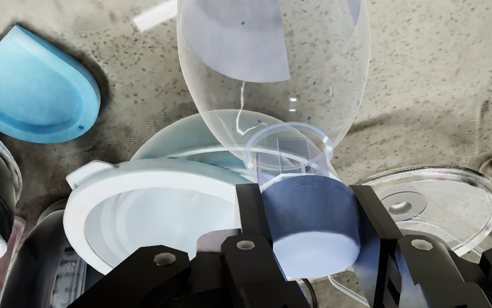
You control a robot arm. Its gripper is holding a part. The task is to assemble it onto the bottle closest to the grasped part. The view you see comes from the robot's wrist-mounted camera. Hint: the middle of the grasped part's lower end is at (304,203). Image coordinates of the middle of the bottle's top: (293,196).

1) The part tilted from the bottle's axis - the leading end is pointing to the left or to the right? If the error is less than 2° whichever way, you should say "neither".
neither
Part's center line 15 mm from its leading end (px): (309,246)
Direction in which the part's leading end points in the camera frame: [-0.03, -0.77, 0.63]
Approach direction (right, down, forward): [-0.05, -0.75, 0.65]
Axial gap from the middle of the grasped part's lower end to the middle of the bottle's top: 3.9 mm
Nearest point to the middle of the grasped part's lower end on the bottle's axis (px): (294,206)
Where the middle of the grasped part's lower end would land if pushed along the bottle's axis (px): (302,193)
